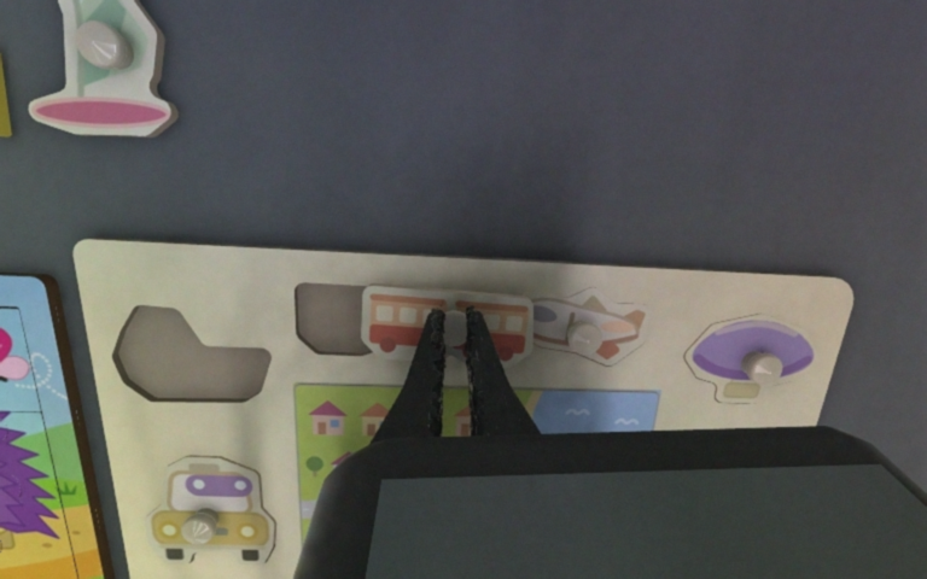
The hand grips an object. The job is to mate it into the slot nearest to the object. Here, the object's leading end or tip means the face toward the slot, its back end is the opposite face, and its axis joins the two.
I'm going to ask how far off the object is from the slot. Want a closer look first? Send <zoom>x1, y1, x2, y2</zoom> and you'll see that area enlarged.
<zoom>190, 9, 760, 579</zoom>
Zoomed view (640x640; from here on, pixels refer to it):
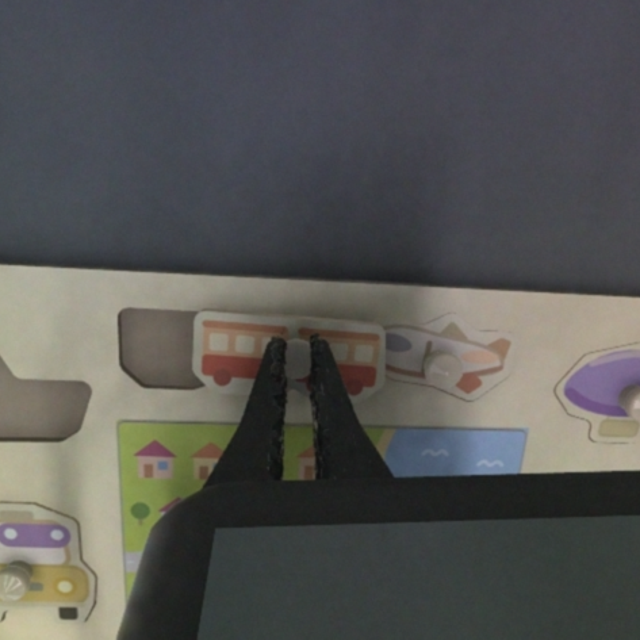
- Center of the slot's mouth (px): (215, 352)
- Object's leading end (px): (291, 355)
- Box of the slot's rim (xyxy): [118, 307, 310, 394]
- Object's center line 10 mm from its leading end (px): (291, 365)
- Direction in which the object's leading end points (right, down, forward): [-0.05, -0.22, 0.97]
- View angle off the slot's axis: 20.5 degrees
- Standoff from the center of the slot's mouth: 1.8 mm
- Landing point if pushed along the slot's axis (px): (291, 353)
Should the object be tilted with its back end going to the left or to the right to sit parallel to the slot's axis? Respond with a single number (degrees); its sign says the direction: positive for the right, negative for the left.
0.3
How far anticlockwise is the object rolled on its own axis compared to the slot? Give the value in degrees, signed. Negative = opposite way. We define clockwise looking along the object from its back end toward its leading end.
-1.5
